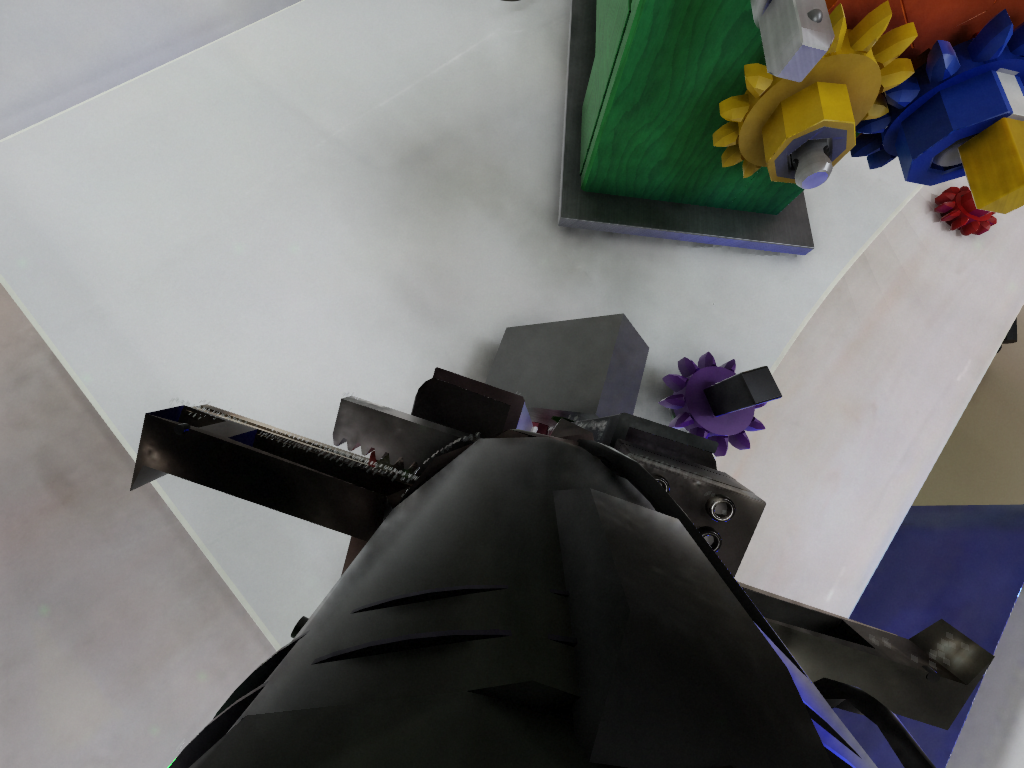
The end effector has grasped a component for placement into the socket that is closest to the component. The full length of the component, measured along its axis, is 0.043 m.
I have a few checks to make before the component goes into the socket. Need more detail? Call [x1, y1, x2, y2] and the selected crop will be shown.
[480, 360, 610, 490]
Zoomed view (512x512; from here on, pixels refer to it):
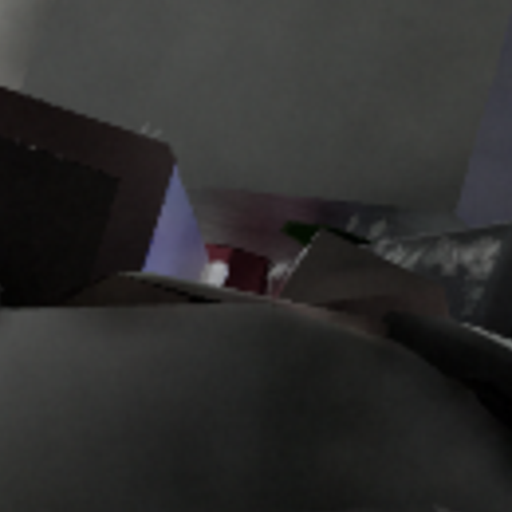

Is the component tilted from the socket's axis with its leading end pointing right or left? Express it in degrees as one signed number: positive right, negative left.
-1

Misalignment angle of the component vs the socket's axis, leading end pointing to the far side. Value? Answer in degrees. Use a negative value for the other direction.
-3

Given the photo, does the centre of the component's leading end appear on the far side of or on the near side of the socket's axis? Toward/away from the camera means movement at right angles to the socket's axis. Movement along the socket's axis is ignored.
Far side

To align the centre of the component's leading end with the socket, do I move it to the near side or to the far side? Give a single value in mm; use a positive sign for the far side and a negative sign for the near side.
-13.2
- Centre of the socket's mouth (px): (340, 245)
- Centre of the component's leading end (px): (244, 257)
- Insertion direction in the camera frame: [0.33, -0.90, 0.29]
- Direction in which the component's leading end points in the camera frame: [0.31, -0.92, 0.24]
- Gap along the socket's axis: 1.7 mm
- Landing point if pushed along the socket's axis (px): (249, 243)
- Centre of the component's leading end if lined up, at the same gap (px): (336, 260)
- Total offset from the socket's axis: 16.4 mm
